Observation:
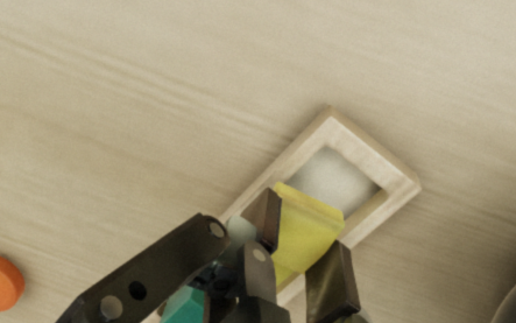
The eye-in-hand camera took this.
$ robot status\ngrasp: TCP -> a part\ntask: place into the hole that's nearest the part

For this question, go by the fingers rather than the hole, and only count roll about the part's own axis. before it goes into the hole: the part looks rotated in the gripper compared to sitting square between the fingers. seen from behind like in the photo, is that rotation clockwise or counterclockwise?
counterclockwise
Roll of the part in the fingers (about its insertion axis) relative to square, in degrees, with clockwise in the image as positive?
-13°
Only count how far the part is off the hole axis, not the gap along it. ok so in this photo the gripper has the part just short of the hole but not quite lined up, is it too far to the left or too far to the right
too far to the left
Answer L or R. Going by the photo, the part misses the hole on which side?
L
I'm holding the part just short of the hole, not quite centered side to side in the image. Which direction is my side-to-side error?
Leftward.
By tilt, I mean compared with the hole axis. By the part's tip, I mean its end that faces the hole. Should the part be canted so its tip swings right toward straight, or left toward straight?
Right
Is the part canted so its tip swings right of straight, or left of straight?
Left
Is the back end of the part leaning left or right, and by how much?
Right, 3°
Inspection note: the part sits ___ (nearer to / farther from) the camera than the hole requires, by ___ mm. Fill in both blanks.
Farther from, 7.3 mm
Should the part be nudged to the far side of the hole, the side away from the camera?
No
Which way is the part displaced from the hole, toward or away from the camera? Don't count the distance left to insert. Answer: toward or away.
away
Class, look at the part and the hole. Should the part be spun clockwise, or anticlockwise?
clockwise
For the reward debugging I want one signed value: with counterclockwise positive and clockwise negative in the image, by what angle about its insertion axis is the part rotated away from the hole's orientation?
12°
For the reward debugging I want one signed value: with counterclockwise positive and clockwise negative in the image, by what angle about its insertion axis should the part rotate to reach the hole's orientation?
-12°
